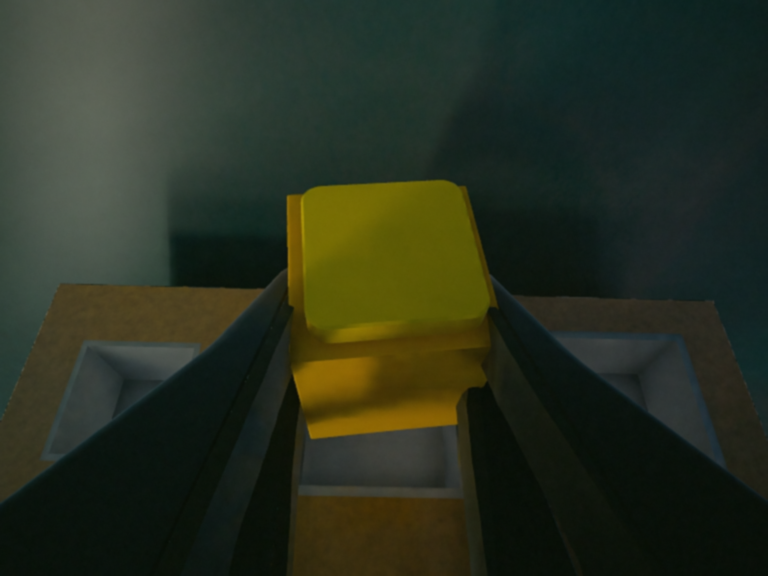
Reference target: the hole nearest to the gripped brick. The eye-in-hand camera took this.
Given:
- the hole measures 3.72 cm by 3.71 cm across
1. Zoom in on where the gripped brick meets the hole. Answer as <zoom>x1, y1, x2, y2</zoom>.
<zoom>160, 166, 570, 576</zoom>
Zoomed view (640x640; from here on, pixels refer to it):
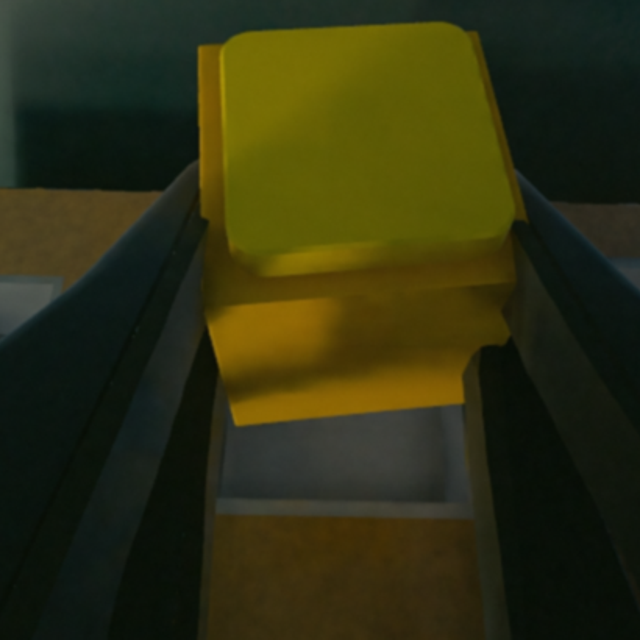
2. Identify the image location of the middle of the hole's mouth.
(337, 370)
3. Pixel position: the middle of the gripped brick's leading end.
(342, 304)
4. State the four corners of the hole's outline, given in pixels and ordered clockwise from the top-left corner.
(226, 258), (452, 263), (467, 503), (199, 497)
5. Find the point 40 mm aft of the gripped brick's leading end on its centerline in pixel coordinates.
(357, 143)
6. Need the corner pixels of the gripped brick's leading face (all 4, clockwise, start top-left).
(227, 217), (432, 202), (471, 403), (235, 426)
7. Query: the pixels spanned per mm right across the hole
6.6
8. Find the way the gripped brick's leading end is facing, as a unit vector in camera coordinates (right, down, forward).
[-0.05, 0.53, 0.85]
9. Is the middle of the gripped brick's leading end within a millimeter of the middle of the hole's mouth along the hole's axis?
No
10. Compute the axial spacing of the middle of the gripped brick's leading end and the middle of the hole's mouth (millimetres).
10.6 mm
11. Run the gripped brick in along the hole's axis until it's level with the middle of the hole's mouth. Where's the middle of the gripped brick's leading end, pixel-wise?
(341, 333)
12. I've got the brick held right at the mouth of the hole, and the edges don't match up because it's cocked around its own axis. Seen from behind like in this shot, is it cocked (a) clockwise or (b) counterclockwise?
b
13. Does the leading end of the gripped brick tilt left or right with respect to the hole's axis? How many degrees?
Left, 1 degree
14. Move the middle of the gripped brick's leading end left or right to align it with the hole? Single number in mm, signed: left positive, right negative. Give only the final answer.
0.3
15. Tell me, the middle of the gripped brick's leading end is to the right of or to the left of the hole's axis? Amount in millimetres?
Right, 0.3 mm
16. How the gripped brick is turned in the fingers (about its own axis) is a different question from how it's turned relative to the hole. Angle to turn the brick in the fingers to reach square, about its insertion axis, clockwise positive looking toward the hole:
+7°
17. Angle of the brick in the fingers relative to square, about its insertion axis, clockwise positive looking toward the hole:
-7°
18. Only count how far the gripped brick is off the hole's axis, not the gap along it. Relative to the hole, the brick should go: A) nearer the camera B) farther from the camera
A
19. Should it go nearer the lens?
Yes
